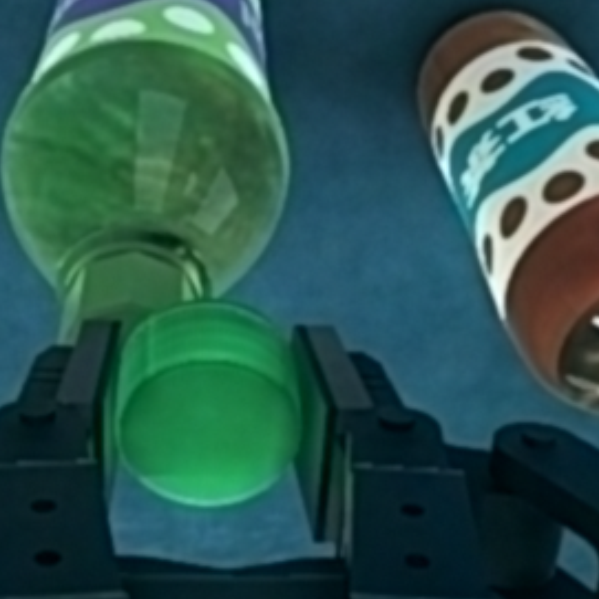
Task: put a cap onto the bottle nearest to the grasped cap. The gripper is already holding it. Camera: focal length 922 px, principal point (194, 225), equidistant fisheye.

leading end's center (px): (207, 376)
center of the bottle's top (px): (128, 356)
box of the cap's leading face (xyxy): [118, 297, 295, 447]
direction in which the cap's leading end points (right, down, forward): [0.00, -0.38, 0.93]
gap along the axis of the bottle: 4.9 mm
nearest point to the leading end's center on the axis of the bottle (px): (126, 375)
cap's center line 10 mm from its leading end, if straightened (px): (208, 418)
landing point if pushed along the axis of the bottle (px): (207, 357)
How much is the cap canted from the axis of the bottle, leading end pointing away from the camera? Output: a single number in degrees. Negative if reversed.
12
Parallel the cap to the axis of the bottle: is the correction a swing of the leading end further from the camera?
no
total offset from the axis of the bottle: 14.0 mm
